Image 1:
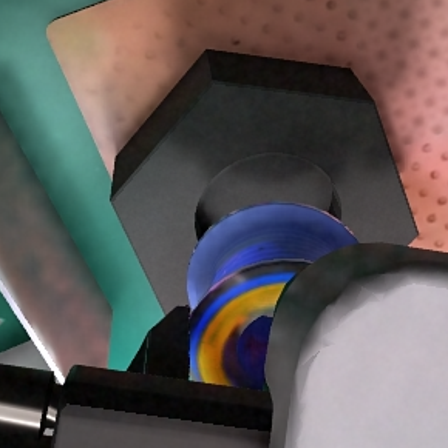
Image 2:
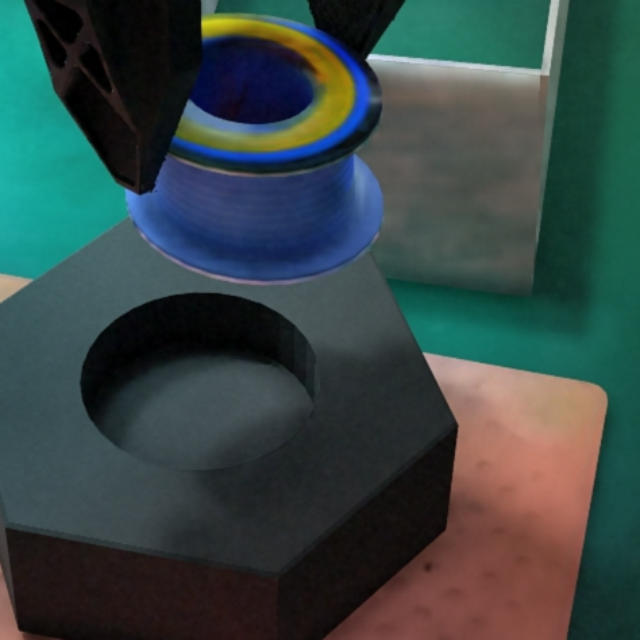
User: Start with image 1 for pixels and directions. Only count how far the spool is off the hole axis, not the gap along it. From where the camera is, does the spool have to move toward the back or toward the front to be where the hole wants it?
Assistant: back
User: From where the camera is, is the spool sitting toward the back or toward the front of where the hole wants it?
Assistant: front
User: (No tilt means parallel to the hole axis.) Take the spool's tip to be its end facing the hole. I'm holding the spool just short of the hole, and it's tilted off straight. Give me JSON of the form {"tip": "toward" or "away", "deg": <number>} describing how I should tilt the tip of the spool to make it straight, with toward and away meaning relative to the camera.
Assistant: {"tip": "toward", "deg": 2}
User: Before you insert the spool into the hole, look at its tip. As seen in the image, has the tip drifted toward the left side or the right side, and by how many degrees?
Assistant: The right side, 7 degrees
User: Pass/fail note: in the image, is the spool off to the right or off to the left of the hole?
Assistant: Off to the left
